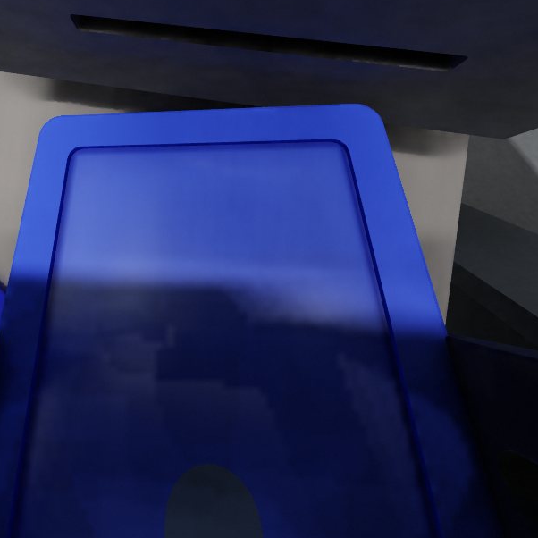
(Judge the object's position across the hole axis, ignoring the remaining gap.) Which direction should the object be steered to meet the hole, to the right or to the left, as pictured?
It should be steered to the right.
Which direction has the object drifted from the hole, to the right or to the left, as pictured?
It has drifted to the left.
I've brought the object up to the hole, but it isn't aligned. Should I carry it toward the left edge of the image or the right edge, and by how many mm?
The right edge, 8.0 mm
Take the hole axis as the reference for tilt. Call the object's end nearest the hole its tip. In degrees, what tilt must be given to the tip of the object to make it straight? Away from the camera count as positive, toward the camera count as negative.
-5°
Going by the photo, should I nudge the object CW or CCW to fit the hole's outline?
Nudge it 3° CW.
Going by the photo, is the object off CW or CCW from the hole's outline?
It's off 3° CCW.
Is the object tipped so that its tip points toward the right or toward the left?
Its tip points toward the left.
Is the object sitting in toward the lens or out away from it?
out
